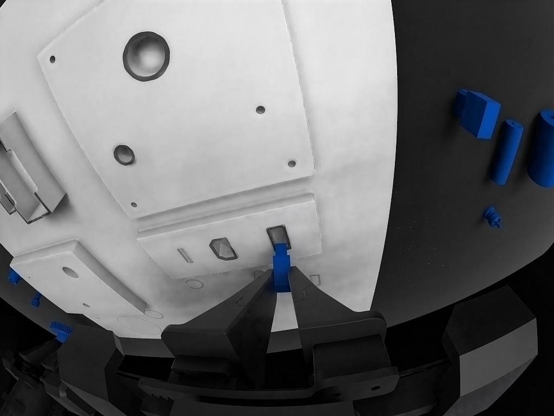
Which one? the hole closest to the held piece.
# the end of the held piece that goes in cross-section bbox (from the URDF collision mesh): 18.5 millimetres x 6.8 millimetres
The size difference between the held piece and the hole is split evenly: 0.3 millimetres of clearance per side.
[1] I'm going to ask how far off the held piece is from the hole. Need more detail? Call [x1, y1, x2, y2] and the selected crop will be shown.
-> [240, 220, 340, 320]
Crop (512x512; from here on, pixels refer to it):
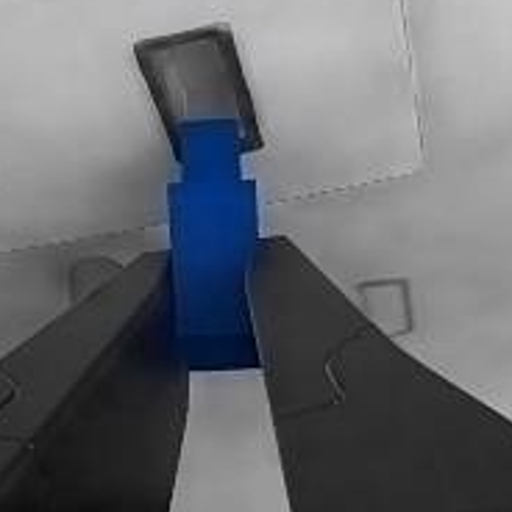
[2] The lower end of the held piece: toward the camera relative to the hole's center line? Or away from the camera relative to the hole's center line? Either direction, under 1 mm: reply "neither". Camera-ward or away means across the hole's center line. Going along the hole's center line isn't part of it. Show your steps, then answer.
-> Leading end at [211, 163], hole at [202, 99]
Gap along the axis ≈ 2.4 mm
Pushed straight in, it lands at [209, 148]
Its miss has a component of 49.7 px away from the camera
Scale that way ≈ 5.17 px/mm
Offset = 49.7 / 5.17 = 9.6 mm
Answer: Away
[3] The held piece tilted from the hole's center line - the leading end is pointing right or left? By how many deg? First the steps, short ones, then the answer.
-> Leading end at [211, 163]
20 mm back along its center line: [217, 305]
If it were straight, that would be at [226, 299]
The difference has a component of 9.6 px left
At about 8.79 px/mm, that's 9.6 / 8.79 = 1.1 mm
Its rear end leans asin(1.1 / 20) = 3° that way, so its leading end points right
Answer: Right, 3°
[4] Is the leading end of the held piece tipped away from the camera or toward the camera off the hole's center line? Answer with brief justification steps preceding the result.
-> Leading end at [211, 163]
20 mm back along its center line: [217, 305]
If it were straight, that would be at [226, 299]
The difference has a component of 5.5 px away from the camera
At about 4.47 px/mm, that's 5.5 / 4.47 = 1.2 mm
Its rear end leans asin(1.2 / 20) = 3° that way, so its leading end points toward the camera
Answer: Toward
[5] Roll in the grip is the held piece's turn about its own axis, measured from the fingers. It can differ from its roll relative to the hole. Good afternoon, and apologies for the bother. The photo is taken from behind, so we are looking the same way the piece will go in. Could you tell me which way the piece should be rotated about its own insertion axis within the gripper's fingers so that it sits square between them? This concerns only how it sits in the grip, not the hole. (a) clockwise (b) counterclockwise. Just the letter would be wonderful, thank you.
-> b
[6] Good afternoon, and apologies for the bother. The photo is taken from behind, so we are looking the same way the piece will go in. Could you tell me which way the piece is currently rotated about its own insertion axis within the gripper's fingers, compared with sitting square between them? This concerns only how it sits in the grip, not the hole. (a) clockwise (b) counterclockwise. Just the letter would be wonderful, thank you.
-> a
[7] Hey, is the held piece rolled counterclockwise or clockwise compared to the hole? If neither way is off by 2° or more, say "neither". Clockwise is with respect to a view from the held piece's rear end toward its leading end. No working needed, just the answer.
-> Clockwise
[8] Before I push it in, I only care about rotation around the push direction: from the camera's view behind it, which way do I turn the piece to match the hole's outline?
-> Counterclockwise
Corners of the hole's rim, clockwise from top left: [152, 52], [216, 39], [248, 141], [189, 153]
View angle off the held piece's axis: 56°
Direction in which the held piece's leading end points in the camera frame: [-0.03, -0.72, 0.70]
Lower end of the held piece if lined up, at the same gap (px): [203, 114]
